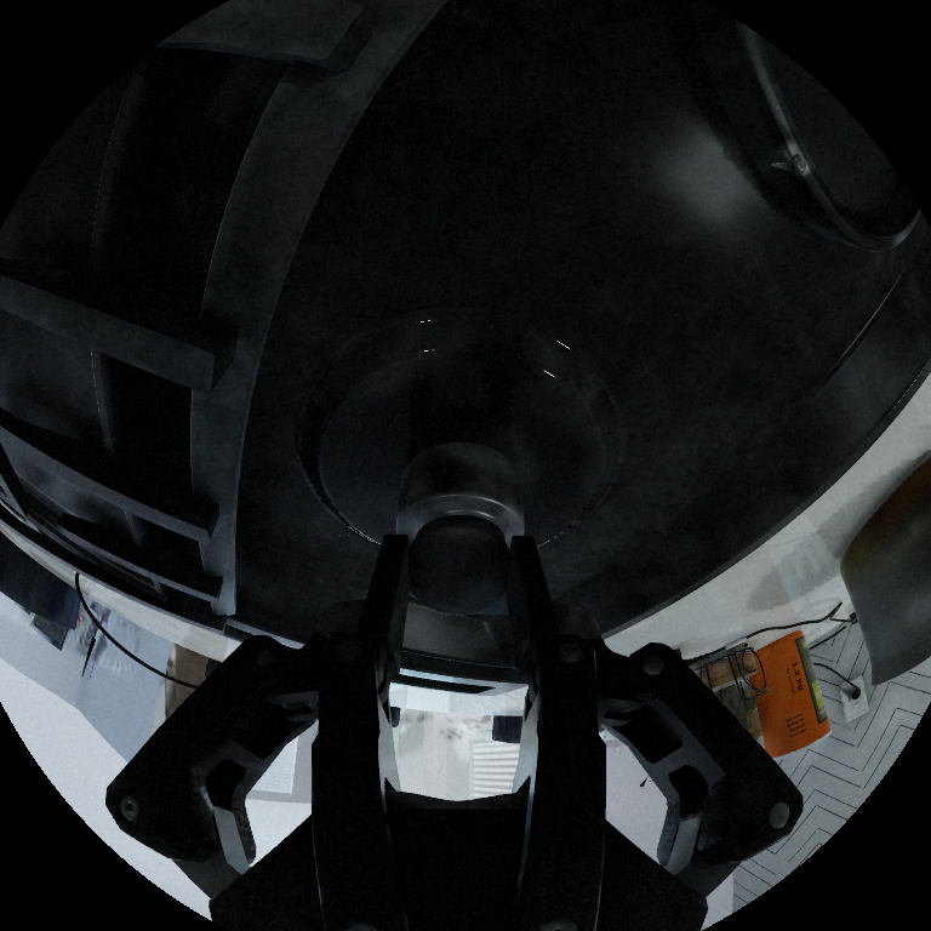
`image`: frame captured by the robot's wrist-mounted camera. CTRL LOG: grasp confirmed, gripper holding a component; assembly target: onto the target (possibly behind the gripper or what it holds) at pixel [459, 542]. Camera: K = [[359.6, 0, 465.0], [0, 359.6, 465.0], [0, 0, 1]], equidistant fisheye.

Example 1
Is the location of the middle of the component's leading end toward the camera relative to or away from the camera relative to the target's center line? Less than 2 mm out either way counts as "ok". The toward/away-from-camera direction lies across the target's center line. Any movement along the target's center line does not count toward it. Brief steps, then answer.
Leading end at [458, 565], target at [459, 542]
Gap along the axis ≈ 9.1 mm
Pushed straight on, it lands at [459, 542]
Its miss has a component of 0.4 px toward the camera
Scale that way ≈ 1.62 px/mm
Offset = 0.4 / 1.62 = 0.2 mm
Answer: ok
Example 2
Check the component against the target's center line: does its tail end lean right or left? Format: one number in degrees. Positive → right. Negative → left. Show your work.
Leading end at [458, 565]
10 mm back along its center line: [458, 582]
If it were straight, that would be at [458, 592]
The difference has a component of 0.0 px right
At about 3.27 px/mm, that's 0.0 / 3.27 = 0.0 mm
Its tail end leans asin(0.0 / 10) = 0° that way
Answer: 0
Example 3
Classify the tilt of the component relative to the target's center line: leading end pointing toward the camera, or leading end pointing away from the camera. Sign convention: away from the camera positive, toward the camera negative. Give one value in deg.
27
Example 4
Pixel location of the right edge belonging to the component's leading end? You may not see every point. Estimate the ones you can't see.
[511, 564]
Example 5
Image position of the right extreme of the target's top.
[507, 542]
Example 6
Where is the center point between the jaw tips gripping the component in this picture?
[459, 557]
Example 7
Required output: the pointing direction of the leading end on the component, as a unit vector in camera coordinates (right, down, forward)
[-0.01, -0.30, 0.96]
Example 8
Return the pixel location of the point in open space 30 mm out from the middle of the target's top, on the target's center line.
[459, 624]
